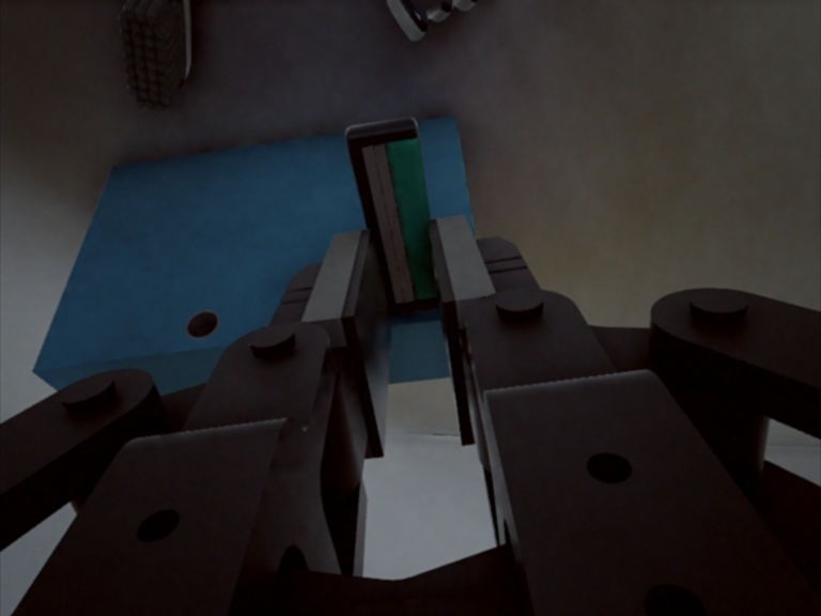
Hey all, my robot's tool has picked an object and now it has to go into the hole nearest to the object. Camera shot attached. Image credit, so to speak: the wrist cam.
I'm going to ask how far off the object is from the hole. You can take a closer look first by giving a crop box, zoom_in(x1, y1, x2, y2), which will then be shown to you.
zoom_in(280, 130, 530, 380)
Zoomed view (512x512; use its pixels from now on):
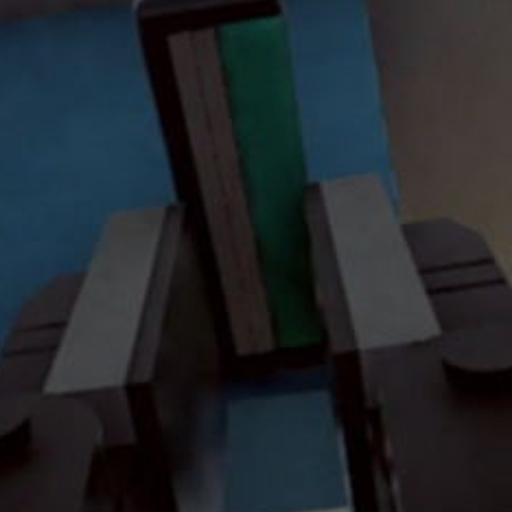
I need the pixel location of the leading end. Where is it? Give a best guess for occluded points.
(273, 351)
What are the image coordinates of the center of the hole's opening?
(298, 341)
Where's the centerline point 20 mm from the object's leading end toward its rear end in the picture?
(242, 189)
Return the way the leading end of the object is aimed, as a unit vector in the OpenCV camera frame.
[0.14, 0.69, 0.71]
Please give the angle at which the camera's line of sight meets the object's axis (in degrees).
45
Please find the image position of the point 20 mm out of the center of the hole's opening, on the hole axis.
(272, 200)
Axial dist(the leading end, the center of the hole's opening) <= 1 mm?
Yes
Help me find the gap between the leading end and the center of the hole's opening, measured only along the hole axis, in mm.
1.0
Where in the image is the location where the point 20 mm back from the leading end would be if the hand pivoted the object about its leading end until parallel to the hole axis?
(243, 209)
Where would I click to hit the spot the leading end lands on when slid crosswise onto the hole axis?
(297, 335)
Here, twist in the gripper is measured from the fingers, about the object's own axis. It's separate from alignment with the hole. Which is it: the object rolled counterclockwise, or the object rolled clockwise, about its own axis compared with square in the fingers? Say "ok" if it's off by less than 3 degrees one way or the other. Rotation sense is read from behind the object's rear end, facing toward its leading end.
ok
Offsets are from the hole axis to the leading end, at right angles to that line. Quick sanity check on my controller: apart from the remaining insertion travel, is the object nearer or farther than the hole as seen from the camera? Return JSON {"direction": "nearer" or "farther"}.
{"direction": "nearer"}
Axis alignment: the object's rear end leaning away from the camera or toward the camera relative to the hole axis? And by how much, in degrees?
8 degrees away
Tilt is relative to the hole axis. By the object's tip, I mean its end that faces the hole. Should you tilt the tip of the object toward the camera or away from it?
away
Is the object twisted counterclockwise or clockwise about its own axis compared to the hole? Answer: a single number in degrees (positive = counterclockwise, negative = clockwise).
1
